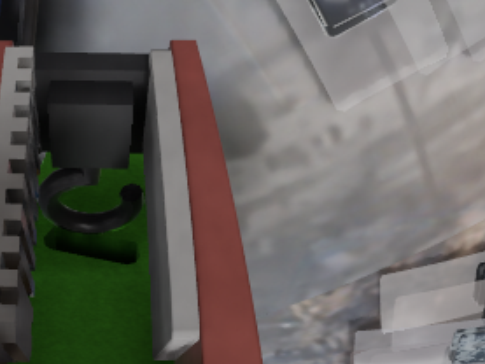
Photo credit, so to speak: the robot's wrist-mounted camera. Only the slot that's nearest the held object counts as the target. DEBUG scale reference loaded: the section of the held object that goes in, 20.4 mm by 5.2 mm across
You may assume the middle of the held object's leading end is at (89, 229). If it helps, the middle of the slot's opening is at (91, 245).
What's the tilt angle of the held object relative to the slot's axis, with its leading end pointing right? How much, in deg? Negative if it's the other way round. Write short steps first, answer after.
Leading end at (89, 229)
30 mm back along its center line: (90, 128)
If it were straight, that would be at (87, 123)
The difference has a component of 3.5 px right
At about 6.19 px/mm, that's 3.5 / 6.19 = 0.6 mm
Its tail end leans asin(0.6 / 30) = 1° that way, so its leading end points left
=> -1

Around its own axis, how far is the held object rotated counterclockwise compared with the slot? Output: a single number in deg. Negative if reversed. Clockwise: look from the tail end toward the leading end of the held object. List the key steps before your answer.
Across its leading end, its midline runs from (65, 229) to (114, 230)
Matched to the slot, that would run from (66, 224) to (114, 234)
So it's rolled about 13° counterclockwise
=> 13

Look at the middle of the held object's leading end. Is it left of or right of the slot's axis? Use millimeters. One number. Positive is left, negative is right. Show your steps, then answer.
Leading end at (89, 229), slot at (91, 245)
Gap along the axis ≈ 7.4 mm
Pushed straight in, it lands at (90, 249)
Its miss has a component of 1.6 px left
Scale that way ≈ 4.7 px/mm
Offset = 1.6 / 4.7 = 0.3 mm
=> 0.3

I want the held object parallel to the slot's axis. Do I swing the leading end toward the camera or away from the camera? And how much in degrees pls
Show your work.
Leading end at (89, 229)
30 mm back along its center line: (90, 128)
If it were straight, that would be at (87, 123)
The difference has a component of 4.6 px toward the camera
At about 4.31 px/mm, that's 4.6 / 4.31 = 1.1 mm
Its tail end leans asin(1.1 / 30) = 2° that way, so its leading end points away from the camera
=> Toward, 2°
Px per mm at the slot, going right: 4.7
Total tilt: 2°
